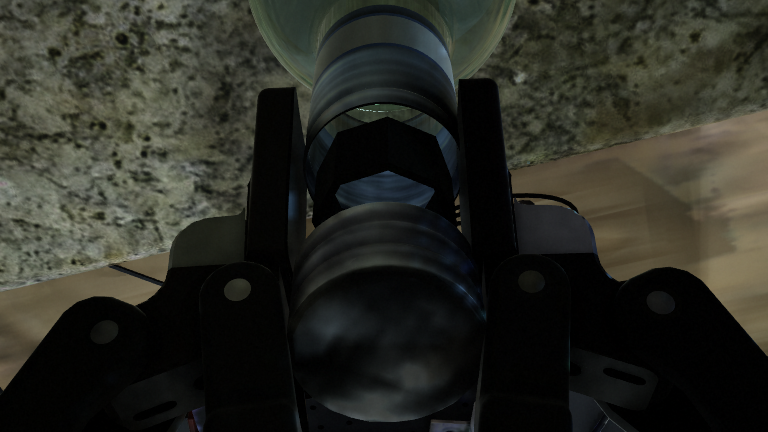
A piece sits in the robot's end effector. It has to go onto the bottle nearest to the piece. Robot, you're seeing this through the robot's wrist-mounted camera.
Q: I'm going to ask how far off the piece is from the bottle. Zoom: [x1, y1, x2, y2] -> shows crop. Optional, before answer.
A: [180, 92, 520, 432]
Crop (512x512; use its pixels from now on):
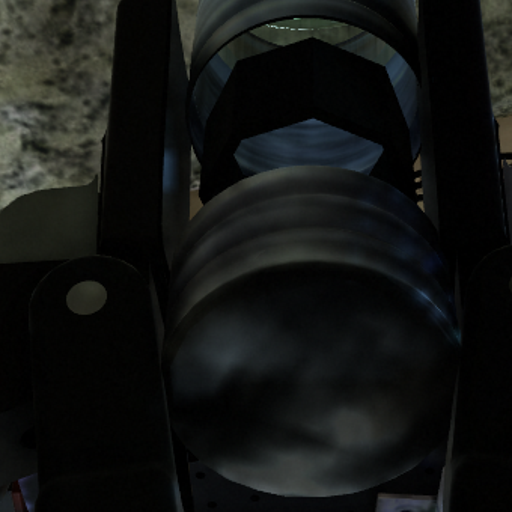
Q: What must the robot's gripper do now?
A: Tilt the piece's back end 2° away from the camera, pivoting on its leading end. Shift the piece 3.1 mm towards the camera. Then push it straight on.
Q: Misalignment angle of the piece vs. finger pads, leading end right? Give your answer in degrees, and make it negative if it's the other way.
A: 0
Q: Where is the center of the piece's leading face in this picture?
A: (309, 277)
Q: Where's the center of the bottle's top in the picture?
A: (307, 199)
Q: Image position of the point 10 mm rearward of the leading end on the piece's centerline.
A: (311, 337)
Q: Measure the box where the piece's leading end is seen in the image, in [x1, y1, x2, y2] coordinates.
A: [170, 160, 447, 382]
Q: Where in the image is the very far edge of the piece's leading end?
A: (310, 382)
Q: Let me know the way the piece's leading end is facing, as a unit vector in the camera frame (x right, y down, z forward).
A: [-0.02, -0.55, 0.83]
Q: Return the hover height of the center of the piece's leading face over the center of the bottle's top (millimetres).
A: 9.8
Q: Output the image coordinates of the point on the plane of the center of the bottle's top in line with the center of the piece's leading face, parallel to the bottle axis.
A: (309, 221)
